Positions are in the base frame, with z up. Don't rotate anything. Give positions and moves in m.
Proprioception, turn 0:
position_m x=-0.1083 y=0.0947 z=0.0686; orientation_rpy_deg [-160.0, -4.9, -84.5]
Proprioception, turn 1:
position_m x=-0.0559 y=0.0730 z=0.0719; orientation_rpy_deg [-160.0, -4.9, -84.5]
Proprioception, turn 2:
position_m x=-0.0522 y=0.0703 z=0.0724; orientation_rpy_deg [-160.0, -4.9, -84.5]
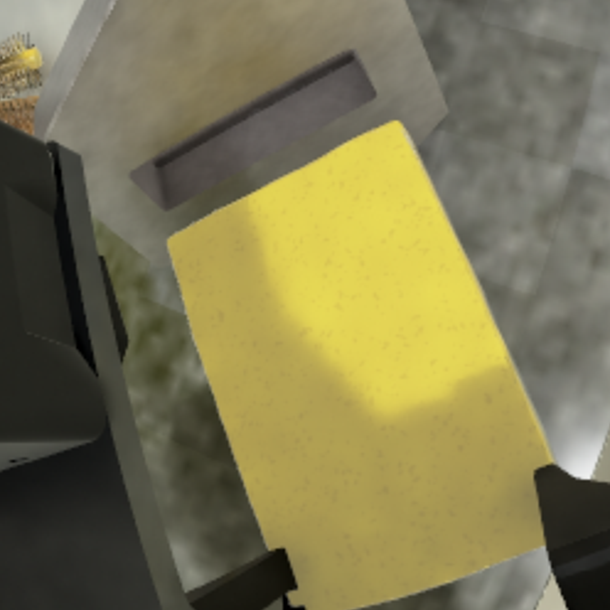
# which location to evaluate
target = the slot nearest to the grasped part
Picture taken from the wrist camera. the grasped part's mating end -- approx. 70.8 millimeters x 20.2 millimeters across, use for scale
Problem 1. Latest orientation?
[-160.0, -4.9, -84.5]
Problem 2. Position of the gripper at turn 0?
x=-0.1083 y=0.0947 z=0.0686
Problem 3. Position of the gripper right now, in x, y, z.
x=-0.0522 y=0.0703 z=0.0724
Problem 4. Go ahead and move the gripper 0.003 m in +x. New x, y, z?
x=-0.0492 y=0.0703 z=0.0724
